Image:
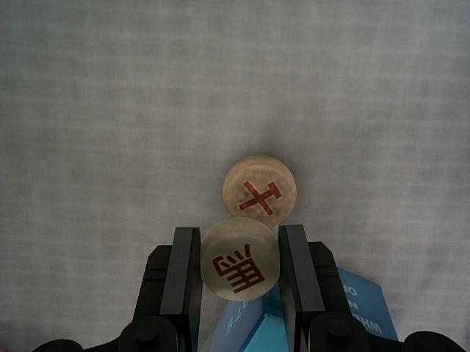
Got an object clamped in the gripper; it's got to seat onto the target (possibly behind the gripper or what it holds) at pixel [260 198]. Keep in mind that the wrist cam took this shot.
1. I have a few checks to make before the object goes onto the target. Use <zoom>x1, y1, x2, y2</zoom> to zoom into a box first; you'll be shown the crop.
<zoom>110, 142, 320, 352</zoom>
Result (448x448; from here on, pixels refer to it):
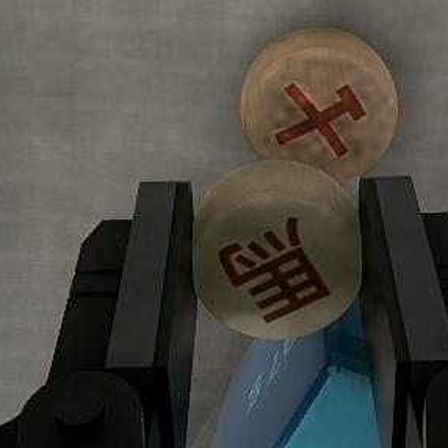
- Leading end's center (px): (276,230)
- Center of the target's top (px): (320,120)
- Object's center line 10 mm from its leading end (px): (277,268)
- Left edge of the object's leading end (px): (193,235)
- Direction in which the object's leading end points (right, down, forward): [-0.01, -0.39, 0.92]
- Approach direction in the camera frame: [-0.01, -0.39, 0.92]
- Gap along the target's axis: 0.0158 m
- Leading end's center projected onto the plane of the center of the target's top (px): (274,178)

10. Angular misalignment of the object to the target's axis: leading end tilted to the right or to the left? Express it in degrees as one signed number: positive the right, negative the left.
0.0

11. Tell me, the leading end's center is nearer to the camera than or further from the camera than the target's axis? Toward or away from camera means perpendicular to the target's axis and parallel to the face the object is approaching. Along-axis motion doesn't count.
Further
